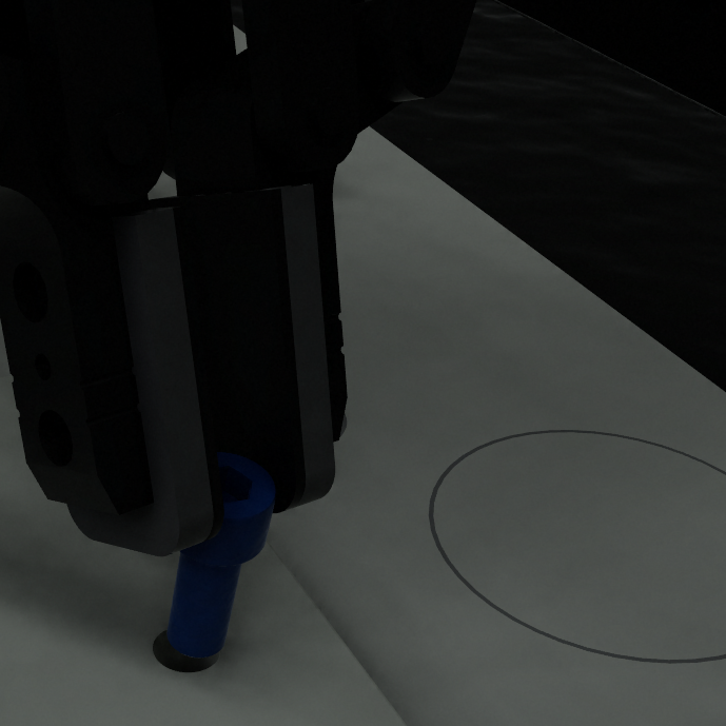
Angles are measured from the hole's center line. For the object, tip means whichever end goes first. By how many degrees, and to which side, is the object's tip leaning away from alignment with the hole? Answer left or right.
5 degrees, left
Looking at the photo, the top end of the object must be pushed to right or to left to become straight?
left
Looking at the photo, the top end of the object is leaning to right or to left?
right
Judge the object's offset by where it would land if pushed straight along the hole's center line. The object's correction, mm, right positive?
-1 mm
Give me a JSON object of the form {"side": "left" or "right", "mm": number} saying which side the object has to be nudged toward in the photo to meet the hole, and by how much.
{"side": "left", "mm": 1}
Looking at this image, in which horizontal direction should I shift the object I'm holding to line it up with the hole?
To the left.
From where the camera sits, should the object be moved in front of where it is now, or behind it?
behind
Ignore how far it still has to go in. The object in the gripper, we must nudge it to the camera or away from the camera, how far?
Away from the camera, 1 mm.
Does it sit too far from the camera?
No.
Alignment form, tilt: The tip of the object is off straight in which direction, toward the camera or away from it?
The tip is off straight by 4° away from the camera.
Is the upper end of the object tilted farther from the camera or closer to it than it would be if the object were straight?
closer
